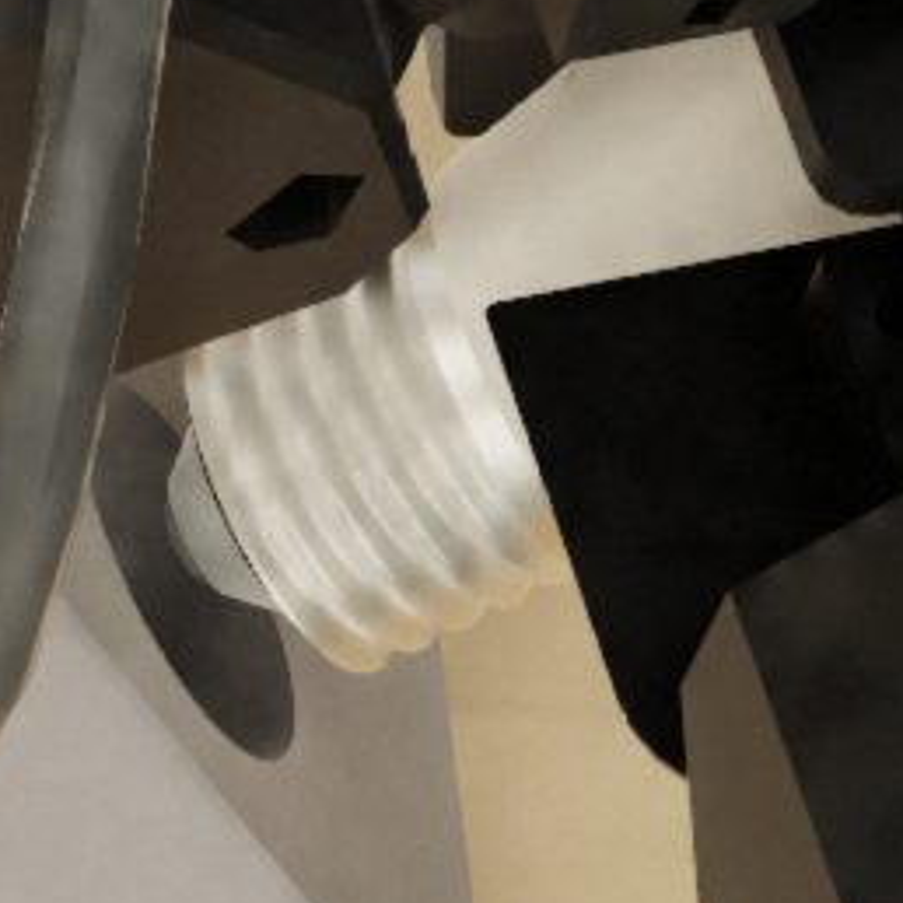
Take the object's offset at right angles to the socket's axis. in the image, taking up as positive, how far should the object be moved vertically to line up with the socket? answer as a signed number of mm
-1.7 mm
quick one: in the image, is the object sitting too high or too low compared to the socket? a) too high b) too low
a
